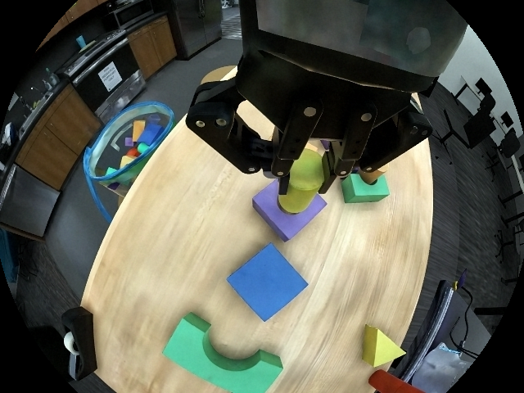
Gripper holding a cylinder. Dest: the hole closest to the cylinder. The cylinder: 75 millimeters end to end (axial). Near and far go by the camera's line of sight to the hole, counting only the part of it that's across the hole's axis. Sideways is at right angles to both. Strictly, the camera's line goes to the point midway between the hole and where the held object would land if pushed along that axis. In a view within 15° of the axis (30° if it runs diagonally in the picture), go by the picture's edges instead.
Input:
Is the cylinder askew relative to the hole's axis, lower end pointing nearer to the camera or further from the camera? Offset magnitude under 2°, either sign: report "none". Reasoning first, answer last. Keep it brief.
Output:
Lower end at (294, 197)
50 mm back along its center line: (300, 180)
If it were straight, that would be at (305, 179)
The difference has a component of 3.4 px nearer to the camera
At about 0.93 px/mm, that's 3.4 / 0.93 = 3.7 mm
Its tail end leans asin(3.7 / 50) = 4° that way, so its lower end points further from the camera
So: further
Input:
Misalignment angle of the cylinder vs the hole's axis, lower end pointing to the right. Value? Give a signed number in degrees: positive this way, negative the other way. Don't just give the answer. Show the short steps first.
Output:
Lower end at (294, 197)
50 mm back along its center line: (300, 180)
If it were straight, that would be at (305, 179)
The difference has a component of 3.3 px to the left
At about 1.07 px/mm, that's 3.3 / 1.07 = 3.1 mm
Its tail end leans asin(3.1 / 50) = 4° that way, so its lower end points to the right
So: 4
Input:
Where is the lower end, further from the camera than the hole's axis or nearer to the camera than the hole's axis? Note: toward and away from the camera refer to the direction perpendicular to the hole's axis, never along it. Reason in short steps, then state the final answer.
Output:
Lower end at (294, 197), hole at (291, 201)
Gap along the axis ≈ 32.9 mm
Pushed straight in, it lands at (289, 205)
Its miss has a component of 4.8 px nearer to the camera
Scale that way ≈ 0.69 px/mm
Offset = 4.8 / 0.69 = 7.0 mm
So: nearer
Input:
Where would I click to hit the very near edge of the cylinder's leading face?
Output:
(286, 210)
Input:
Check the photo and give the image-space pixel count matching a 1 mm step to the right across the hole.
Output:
0.7
